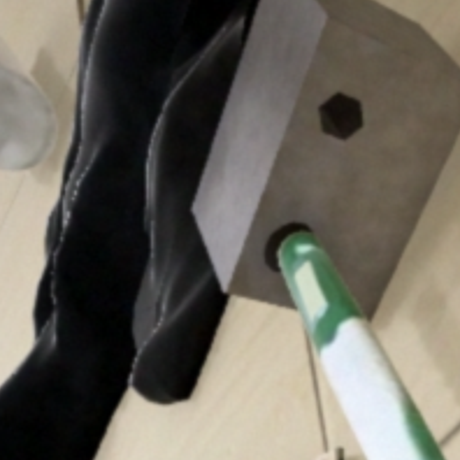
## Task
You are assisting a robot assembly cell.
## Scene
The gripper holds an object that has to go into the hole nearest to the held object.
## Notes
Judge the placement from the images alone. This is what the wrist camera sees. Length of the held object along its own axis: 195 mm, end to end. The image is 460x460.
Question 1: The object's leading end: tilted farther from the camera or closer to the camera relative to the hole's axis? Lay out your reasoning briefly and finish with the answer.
If it were straight, the object would be seen about 32° from end-on
It's seen about 30° from end-on
Its rear end leans 32 - 30 = 2° closer to the camera, so its leading end points farther from the camera
Answer: farther
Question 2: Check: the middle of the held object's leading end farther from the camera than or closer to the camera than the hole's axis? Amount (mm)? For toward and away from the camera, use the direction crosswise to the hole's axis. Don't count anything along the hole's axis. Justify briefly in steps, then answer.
Leading end at [298, 252], hole at [289, 248]
Gap along the axis ≈ 5.9 mm
Pushed straight in, it lands at [292, 239]
Its miss has a component of 6.7 px closer to the camera
Scale that way ≈ 3.95 px/mm
Offset = 6.7 / 3.95 = 1.7 mm
Answer: closer, 1.7 mm
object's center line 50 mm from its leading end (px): [363, 376]
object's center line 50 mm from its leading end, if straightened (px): [364, 383]
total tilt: 2°
